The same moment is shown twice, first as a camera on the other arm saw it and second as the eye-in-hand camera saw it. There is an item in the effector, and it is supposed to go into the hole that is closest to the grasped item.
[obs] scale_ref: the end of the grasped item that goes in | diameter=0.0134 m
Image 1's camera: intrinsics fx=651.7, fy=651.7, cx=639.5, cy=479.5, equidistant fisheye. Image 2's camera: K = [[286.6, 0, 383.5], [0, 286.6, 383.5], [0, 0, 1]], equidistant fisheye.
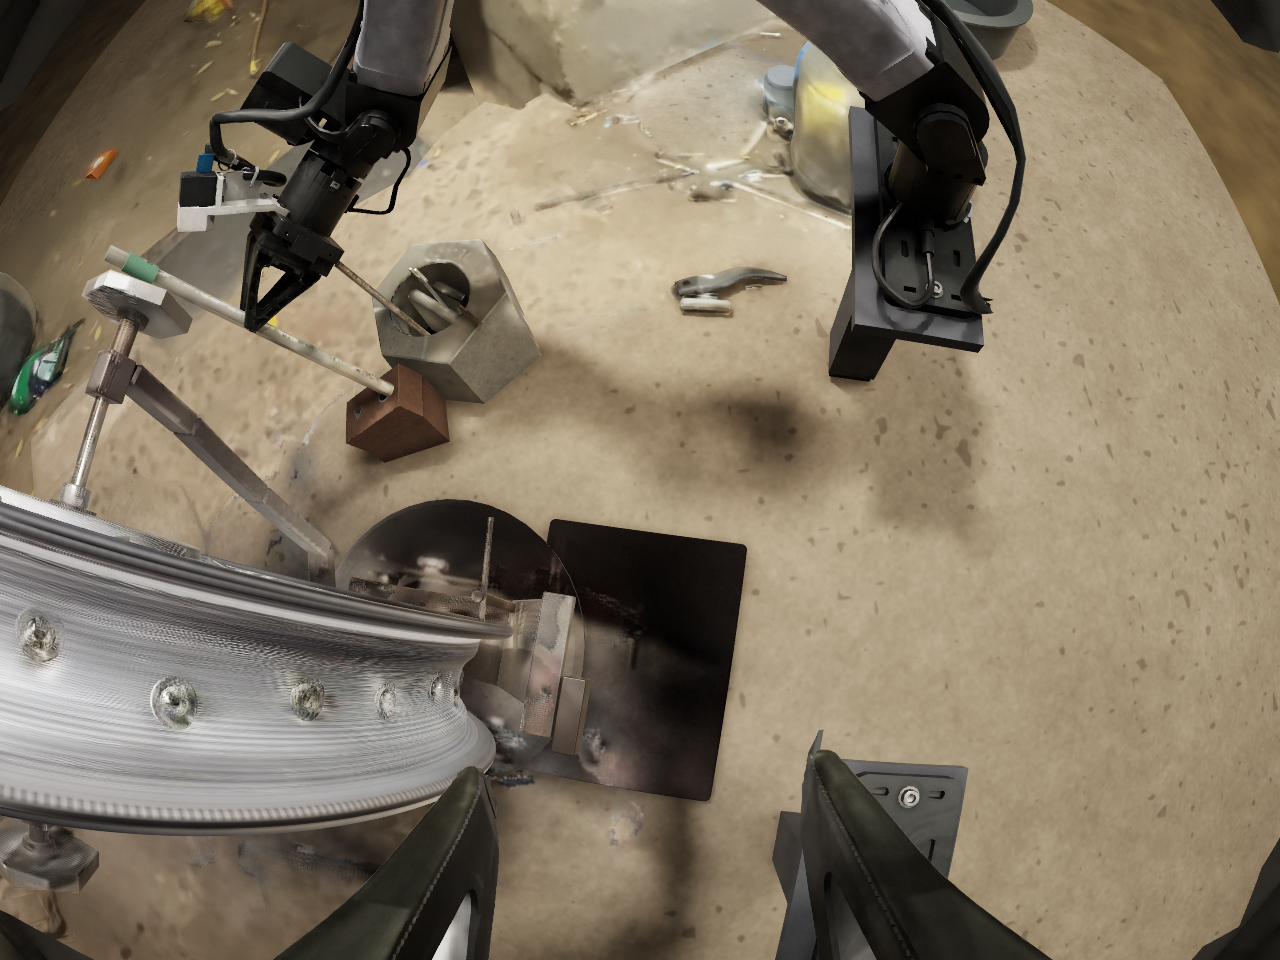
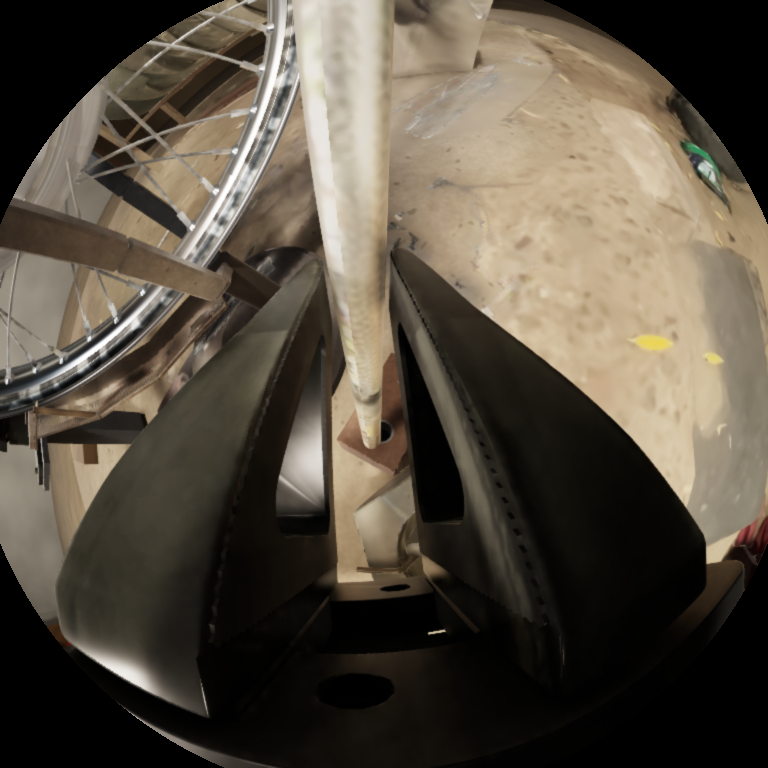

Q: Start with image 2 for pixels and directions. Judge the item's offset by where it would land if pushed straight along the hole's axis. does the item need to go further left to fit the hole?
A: no

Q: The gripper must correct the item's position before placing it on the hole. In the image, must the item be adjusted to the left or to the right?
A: To the right

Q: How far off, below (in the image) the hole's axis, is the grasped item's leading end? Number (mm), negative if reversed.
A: +8

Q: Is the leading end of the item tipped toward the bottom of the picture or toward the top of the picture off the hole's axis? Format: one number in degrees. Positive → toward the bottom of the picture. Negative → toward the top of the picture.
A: -0.6

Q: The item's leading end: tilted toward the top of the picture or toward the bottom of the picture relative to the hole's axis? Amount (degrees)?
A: 0.6° up
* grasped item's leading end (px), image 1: (389, 390)
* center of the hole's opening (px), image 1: (384, 393)
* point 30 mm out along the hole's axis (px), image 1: (361, 382)
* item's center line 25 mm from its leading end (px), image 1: (370, 381)
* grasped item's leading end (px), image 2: (371, 440)
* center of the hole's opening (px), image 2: (381, 431)
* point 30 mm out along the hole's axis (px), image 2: (381, 419)
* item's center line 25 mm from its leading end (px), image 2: (371, 432)
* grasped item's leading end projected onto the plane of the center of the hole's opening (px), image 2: (371, 440)
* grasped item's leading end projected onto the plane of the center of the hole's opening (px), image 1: (390, 390)

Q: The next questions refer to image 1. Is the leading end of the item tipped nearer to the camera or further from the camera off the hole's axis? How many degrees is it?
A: 0.3° nearer
